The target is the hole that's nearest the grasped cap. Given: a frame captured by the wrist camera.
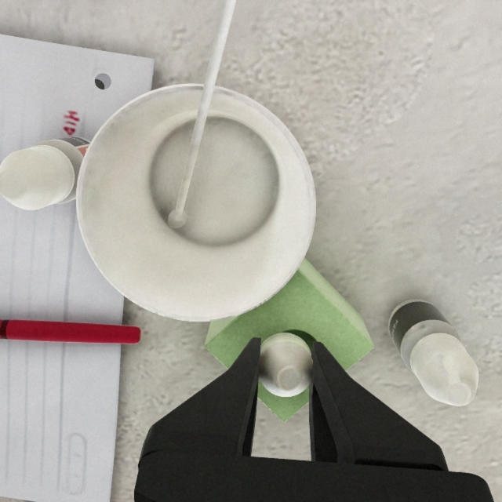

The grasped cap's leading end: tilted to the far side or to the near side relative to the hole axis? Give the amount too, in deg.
13° to the far side
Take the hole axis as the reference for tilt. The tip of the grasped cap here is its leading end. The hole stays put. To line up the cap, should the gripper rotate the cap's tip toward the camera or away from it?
Rotate the tip 13° toward the camera.
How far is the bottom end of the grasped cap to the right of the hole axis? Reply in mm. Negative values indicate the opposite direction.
-3.3
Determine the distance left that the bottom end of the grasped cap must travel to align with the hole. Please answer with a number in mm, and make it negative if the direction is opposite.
-3.3
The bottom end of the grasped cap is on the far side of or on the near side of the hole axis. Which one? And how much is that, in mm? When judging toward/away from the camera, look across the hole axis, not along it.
0.4 mm to the near side
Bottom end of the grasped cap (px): (284, 359)
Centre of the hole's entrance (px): (293, 355)
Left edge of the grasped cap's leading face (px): (257, 361)
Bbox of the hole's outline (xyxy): [265, 329, 321, 381]
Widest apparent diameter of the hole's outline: 56 px
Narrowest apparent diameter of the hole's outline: 52 px
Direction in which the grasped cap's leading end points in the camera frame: [0.03, -0.02, 1.00]
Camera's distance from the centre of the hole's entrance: 21.0 cm
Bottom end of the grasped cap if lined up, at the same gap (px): (293, 360)
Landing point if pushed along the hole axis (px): (284, 355)
